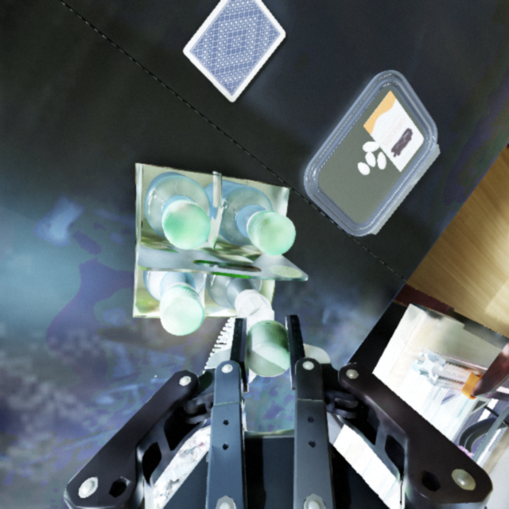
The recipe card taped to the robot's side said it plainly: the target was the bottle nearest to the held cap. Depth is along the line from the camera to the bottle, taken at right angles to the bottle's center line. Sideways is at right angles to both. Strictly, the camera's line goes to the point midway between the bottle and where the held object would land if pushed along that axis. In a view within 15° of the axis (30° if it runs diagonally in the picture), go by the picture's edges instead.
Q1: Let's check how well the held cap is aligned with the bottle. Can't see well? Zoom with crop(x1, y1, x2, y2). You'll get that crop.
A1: crop(220, 270, 320, 370)
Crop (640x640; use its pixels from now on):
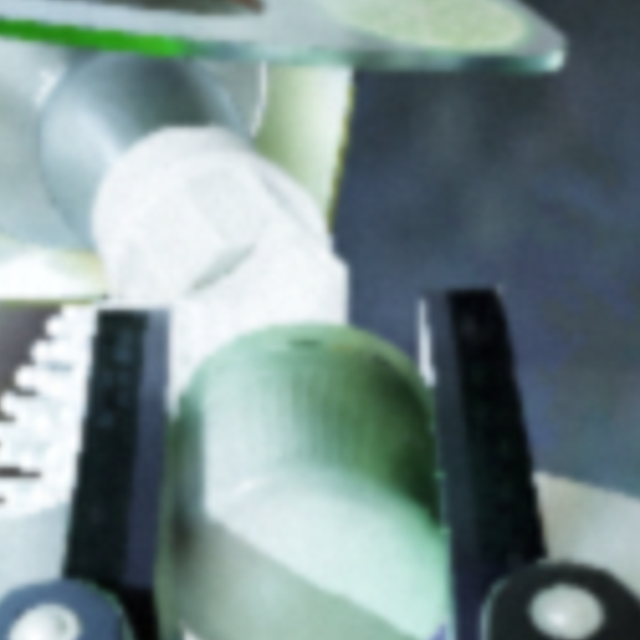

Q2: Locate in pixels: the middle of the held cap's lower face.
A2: [307, 425]

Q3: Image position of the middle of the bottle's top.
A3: [256, 317]

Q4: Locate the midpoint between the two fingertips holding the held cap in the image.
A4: [303, 377]

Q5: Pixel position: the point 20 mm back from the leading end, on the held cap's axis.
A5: [310, 586]

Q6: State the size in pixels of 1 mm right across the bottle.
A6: 9.9

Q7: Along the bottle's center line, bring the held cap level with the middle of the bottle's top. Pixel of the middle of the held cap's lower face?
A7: [251, 341]

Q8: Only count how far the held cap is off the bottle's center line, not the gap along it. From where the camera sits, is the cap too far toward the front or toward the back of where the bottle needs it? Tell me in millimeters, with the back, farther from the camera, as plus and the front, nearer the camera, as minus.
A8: +2 mm

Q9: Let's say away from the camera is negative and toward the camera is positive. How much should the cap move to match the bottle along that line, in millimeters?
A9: +2 mm

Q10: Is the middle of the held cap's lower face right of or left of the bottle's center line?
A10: Left
